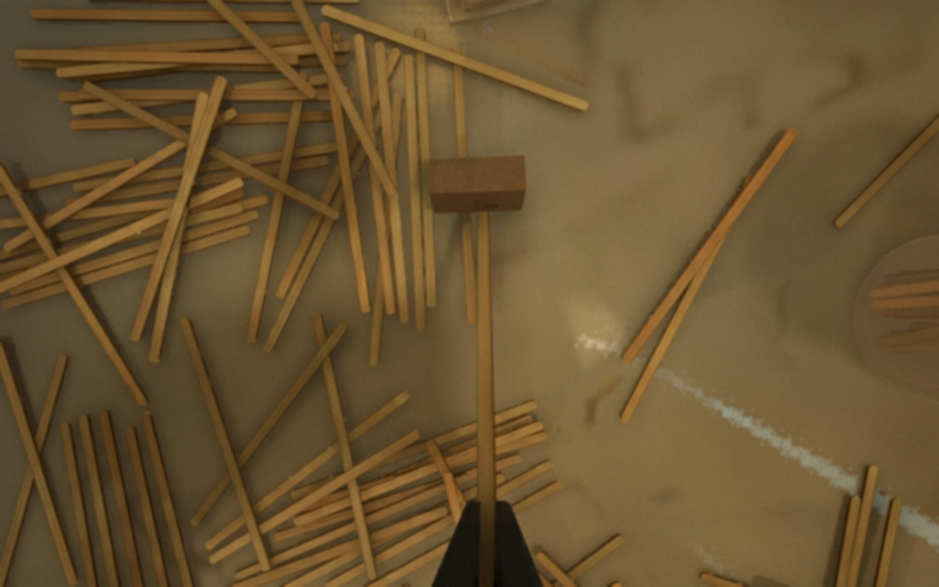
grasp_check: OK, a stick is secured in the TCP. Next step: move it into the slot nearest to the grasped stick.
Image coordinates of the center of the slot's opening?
(490, 206)
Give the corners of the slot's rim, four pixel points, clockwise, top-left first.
(483, 205), (498, 204), (498, 207), (483, 207)
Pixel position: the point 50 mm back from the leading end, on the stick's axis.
(484, 306)
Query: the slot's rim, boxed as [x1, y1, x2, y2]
[483, 204, 498, 207]
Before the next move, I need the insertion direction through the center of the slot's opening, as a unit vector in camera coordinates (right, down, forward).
[-0.03, -0.97, 0.24]
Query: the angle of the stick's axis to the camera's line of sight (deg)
40 degrees
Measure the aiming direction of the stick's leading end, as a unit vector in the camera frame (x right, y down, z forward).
[0.01, -0.78, 0.63]
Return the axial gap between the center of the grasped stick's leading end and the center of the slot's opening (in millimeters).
2.7 mm
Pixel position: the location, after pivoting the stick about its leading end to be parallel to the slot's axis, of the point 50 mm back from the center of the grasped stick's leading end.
(487, 329)
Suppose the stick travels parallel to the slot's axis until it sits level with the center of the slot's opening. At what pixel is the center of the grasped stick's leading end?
(483, 206)
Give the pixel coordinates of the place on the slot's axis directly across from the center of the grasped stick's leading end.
(491, 211)
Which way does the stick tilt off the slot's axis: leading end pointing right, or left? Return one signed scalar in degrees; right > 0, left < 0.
1
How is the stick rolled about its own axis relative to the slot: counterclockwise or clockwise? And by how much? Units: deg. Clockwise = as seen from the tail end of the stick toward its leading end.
Can't tell exactly from this view: probably between 0 degrees and 48 degrees counterclockwise. I'd look again from closer, or from another side.
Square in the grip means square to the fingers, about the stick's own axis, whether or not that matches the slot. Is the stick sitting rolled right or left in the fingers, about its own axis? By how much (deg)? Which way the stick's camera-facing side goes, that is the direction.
Can't tell exactly from this view: somewhere between 41 degrees left and 7 degrees right. A closer look or another angle would help.
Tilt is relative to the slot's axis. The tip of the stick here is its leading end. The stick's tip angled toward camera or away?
away
